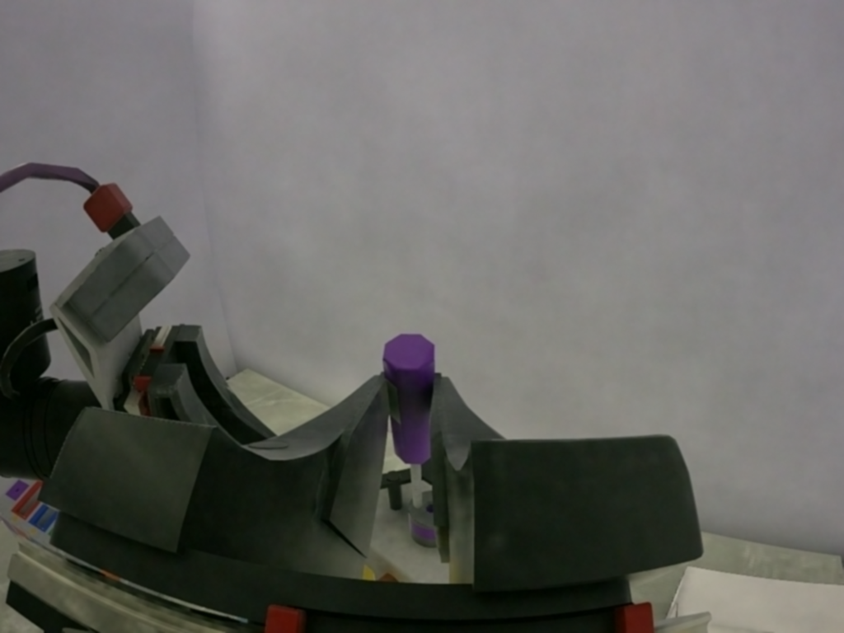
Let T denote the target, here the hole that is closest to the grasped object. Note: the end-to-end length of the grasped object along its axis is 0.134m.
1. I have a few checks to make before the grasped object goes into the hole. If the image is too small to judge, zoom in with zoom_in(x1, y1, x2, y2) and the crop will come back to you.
zoom_in(380, 430, 480, 530)
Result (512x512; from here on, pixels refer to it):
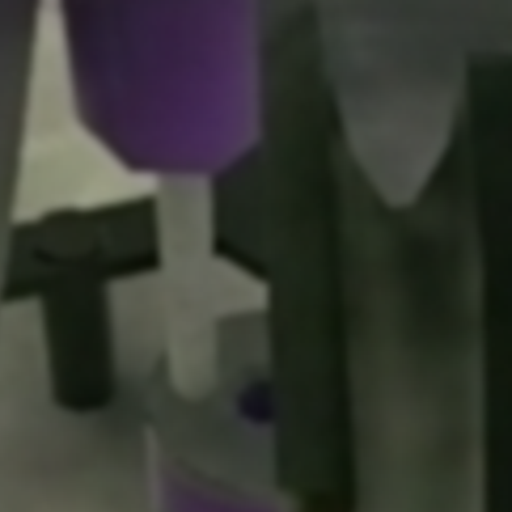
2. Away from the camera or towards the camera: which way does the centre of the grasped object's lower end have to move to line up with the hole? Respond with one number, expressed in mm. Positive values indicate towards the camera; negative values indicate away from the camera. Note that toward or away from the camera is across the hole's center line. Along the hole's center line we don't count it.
-0.8
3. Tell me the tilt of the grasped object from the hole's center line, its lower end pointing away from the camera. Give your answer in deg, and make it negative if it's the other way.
18
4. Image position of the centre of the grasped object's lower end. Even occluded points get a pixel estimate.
[195, 390]
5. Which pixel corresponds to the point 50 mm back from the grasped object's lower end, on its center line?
[183, 197]
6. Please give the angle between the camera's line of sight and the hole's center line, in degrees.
39°
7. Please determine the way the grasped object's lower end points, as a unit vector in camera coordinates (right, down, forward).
[0.01, 0.75, 0.67]
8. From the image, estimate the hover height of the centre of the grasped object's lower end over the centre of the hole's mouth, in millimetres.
2.2 mm
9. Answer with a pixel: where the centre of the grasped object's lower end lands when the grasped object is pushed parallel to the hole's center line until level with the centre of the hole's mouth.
[195, 402]
